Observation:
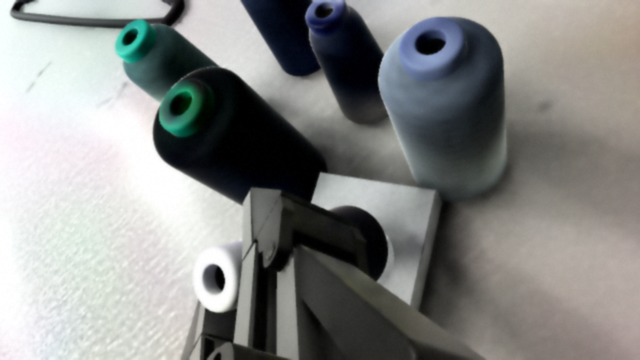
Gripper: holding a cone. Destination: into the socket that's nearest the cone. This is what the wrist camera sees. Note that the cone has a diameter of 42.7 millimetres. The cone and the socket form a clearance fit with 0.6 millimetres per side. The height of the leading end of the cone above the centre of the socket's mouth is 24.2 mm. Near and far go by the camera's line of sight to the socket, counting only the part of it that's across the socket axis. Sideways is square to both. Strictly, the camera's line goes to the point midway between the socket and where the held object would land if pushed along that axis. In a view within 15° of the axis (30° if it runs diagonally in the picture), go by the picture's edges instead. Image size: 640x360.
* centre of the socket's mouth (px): (355, 257)
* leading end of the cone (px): (349, 247)
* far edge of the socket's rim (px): (324, 240)
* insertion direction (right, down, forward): [0.40, 0.34, 0.85]
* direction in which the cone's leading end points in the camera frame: [0.52, 0.05, 0.86]
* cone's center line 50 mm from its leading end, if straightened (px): (307, 223)
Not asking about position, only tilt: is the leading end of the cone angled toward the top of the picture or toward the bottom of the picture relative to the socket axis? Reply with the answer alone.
up
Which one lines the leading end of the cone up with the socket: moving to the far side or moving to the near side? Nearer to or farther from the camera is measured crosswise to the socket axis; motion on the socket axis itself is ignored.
far side
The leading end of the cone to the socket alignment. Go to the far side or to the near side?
far side
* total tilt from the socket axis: 18 deg
